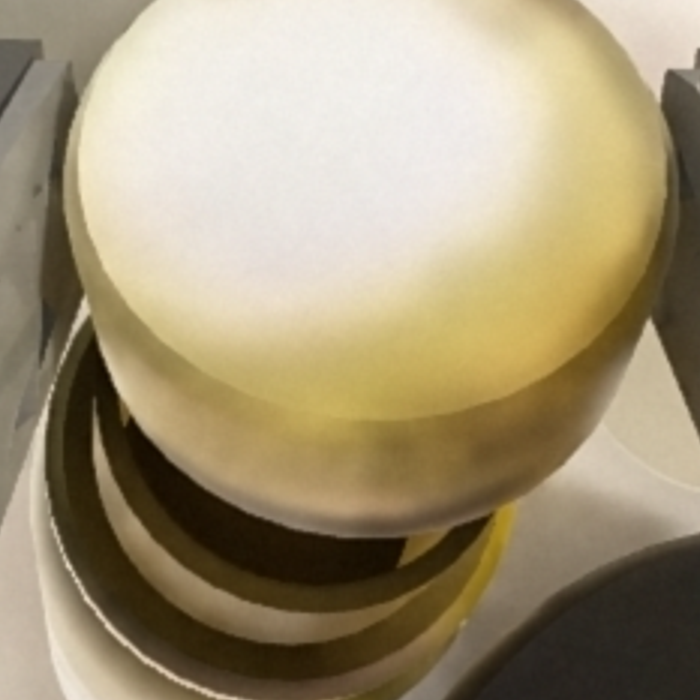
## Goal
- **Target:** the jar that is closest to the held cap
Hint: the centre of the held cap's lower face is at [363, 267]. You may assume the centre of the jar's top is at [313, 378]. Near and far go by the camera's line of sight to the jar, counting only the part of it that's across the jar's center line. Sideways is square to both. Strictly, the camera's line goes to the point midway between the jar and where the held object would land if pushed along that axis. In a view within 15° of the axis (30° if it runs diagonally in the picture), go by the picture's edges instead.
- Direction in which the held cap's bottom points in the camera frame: [0.00, 0.62, 0.79]
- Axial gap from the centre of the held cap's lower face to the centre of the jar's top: 6 mm
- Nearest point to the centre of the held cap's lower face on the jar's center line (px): [328, 345]
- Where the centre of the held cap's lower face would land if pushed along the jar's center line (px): [346, 303]

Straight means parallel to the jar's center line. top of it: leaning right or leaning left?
left

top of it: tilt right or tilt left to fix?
right

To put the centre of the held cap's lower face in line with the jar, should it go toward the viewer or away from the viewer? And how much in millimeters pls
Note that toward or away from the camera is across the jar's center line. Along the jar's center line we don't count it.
Toward, 5 mm
